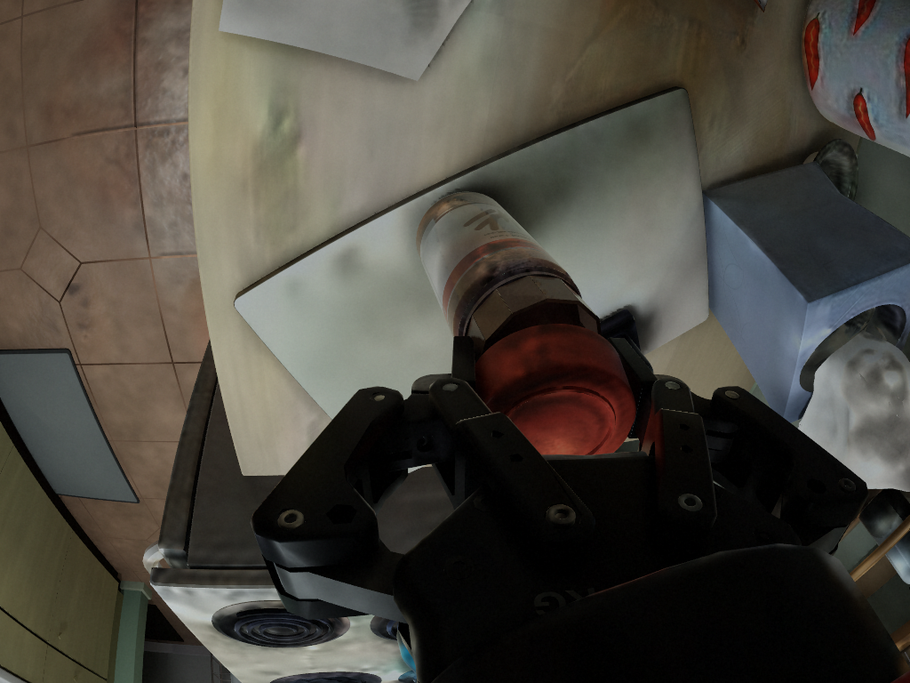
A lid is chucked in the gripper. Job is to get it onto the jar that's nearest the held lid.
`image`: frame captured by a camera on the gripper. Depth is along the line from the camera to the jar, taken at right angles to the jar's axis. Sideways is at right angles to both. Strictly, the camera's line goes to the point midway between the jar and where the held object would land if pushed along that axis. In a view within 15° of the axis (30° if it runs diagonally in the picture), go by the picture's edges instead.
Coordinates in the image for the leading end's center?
(546, 388)
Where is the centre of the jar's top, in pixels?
(543, 357)
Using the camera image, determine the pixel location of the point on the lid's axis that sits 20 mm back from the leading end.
(555, 431)
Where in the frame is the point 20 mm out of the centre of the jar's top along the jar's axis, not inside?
(566, 393)
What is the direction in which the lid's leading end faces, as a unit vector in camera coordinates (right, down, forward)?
[0.00, -0.60, 0.80]
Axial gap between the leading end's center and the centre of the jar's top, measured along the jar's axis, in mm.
10 mm
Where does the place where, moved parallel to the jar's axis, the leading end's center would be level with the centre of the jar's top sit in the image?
(535, 370)
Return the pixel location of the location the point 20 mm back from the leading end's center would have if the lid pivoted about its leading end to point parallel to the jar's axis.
(569, 429)
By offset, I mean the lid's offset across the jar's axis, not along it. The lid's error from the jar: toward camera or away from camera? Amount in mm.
Away from camera, 4 mm.
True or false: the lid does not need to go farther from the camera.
True
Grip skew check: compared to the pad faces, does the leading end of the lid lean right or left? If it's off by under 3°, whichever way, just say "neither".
neither
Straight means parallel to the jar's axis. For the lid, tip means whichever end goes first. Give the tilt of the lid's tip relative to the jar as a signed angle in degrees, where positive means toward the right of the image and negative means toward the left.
+12°
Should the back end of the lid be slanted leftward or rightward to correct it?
It should be slanted rightward.
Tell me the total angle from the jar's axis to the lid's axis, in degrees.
14°
